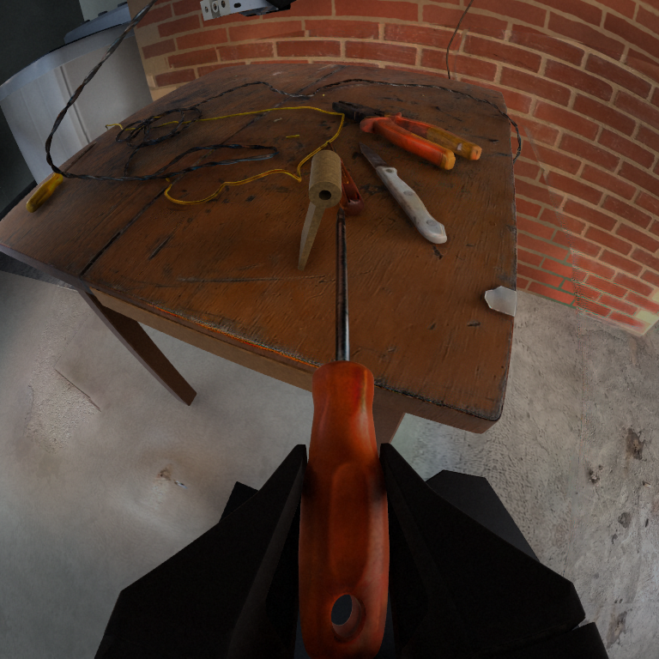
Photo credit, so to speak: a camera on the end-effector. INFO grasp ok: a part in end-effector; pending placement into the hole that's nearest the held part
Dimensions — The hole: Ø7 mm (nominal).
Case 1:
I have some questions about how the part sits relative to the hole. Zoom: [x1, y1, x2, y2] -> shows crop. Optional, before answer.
[290, 160, 390, 260]
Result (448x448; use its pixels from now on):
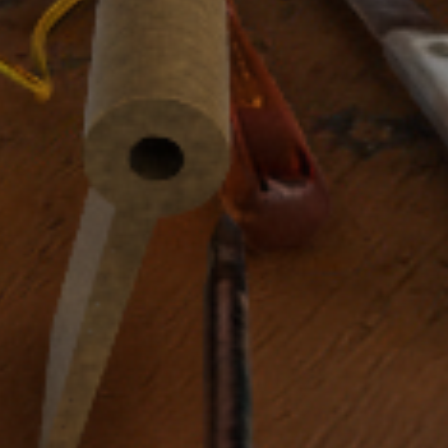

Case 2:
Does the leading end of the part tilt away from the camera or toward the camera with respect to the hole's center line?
Away

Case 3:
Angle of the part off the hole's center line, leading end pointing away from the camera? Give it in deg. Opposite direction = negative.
4

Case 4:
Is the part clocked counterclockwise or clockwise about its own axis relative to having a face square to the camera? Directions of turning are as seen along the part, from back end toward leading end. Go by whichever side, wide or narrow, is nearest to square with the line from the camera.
Clockwise

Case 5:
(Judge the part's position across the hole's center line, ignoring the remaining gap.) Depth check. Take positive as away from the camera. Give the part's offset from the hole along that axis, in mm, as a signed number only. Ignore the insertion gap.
+6.4

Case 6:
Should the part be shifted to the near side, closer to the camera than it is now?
Yes

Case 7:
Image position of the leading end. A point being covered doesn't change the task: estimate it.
[224, 216]

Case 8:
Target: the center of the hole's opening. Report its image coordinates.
[156, 158]

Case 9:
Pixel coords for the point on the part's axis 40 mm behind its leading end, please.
[229, 412]

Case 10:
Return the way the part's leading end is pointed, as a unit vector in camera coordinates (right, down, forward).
[0.01, -0.79, 0.61]

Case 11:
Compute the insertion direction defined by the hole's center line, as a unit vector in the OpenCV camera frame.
[0.01, -0.83, 0.56]

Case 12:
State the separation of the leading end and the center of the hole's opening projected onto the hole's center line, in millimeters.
3.8 mm

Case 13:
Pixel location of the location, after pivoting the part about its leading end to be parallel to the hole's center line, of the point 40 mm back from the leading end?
[228, 430]

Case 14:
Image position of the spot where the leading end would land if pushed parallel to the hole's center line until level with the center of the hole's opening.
[224, 199]
